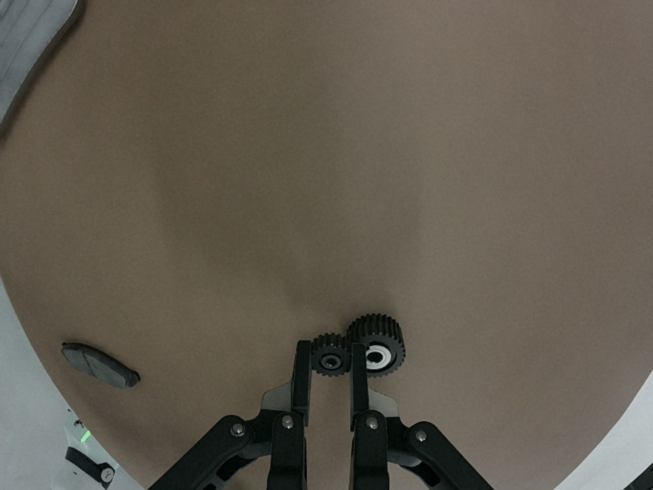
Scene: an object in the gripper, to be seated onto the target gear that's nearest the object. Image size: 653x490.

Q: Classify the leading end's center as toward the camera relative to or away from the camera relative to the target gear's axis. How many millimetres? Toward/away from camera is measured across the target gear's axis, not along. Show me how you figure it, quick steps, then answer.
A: Leading end at [332, 349], target gear at [374, 358]
Gap along the axis ≈ 0.4 mm
Pushed straight on, it lands at [332, 348]
Its miss has a component of 8.6 px toward the camera
Scale that way ≈ 1.43 px/mm
Offset = 8.6 / 1.43 = 6.0 mm
Final answer: toward, 6.0 mm
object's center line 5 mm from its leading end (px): [331, 355]
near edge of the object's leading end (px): [331, 331]
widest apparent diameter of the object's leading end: 44 px
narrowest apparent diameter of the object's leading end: 33 px
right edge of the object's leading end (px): [354, 349]
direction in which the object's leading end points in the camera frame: [0.07, -0.35, 0.93]
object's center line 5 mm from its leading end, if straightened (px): [331, 355]
